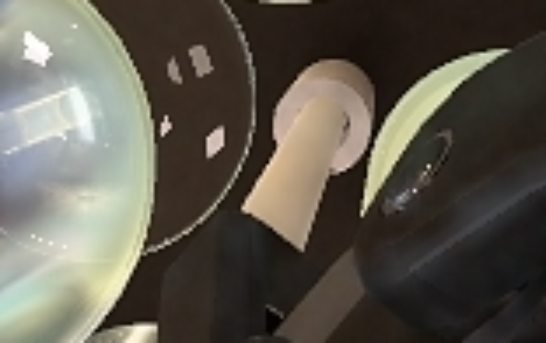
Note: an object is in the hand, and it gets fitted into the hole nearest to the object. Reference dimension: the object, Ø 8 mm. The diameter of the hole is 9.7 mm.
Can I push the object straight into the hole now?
No. Shift the object 1.6 mm down in the image. Then push it straight in.

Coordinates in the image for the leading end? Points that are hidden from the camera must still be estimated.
(323, 118)

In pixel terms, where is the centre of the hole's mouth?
(322, 126)

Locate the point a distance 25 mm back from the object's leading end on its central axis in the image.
(315, 135)

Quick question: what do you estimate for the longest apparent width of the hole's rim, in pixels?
56

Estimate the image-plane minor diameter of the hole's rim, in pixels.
54

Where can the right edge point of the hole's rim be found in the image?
(350, 126)

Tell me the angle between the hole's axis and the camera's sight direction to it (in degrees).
5.6

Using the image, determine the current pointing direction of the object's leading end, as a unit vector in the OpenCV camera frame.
[0.02, -0.01, 1.00]

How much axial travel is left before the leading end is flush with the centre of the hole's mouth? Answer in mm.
Unclear from nearly end-on: roughly 0 to 13 mm. A side view would help.

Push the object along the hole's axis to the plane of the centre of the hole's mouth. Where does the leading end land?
(324, 117)

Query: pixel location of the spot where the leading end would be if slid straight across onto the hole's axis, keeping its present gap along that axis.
(321, 128)

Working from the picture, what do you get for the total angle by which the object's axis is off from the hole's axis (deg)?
1.1
